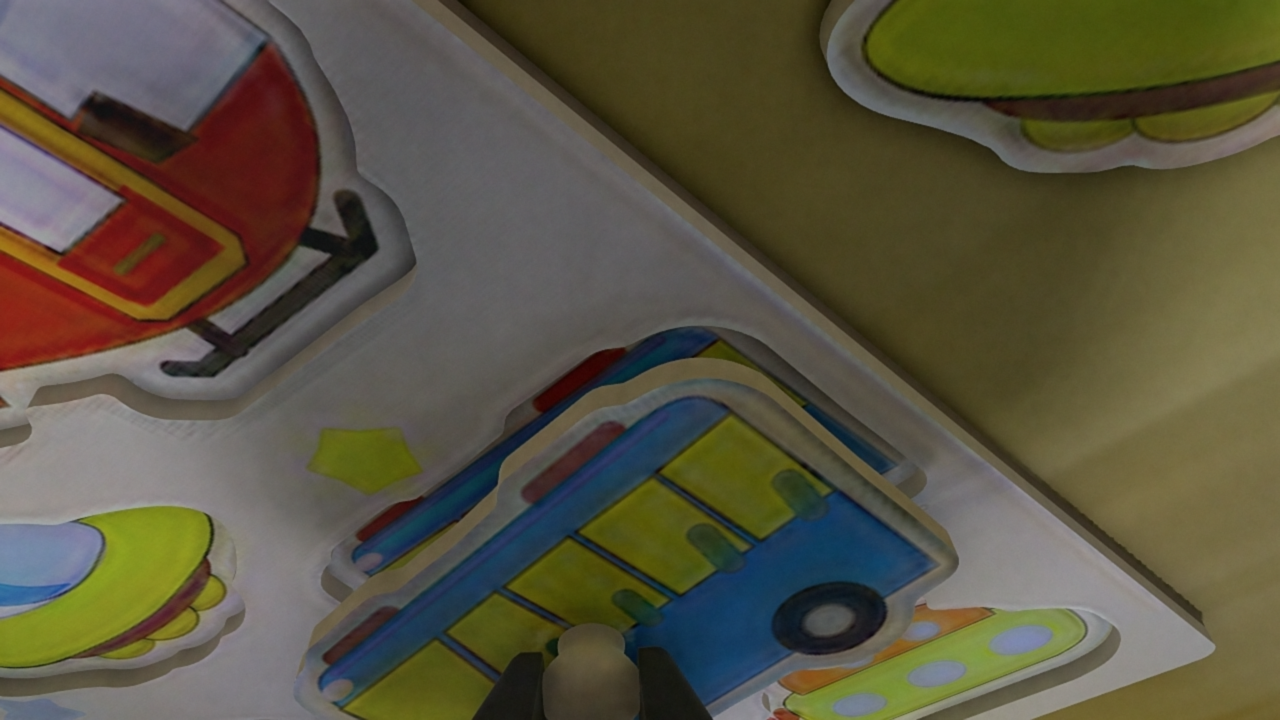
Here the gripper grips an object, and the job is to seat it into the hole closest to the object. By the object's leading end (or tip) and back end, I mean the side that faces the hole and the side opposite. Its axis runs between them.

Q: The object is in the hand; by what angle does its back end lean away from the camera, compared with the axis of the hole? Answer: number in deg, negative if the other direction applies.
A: -9.1
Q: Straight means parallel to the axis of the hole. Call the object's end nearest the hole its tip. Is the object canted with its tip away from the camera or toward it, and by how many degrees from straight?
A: Tip away from the camera, 9.1°
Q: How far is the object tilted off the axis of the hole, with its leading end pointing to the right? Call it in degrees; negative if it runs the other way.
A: +0.2
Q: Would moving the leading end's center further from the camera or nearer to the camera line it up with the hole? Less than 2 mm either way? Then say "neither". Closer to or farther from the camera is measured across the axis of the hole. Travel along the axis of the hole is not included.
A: further
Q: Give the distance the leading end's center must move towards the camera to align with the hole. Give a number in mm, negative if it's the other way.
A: -3
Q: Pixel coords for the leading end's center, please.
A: x=595, y=627
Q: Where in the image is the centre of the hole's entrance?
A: x=594, y=551
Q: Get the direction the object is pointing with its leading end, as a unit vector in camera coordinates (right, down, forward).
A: [-0.05, -0.59, 0.81]
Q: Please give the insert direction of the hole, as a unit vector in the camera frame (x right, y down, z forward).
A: [-0.05, -0.71, 0.70]
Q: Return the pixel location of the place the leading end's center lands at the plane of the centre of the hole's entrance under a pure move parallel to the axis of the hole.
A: x=594, y=540
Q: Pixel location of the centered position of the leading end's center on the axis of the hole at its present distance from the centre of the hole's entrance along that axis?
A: x=595, y=638
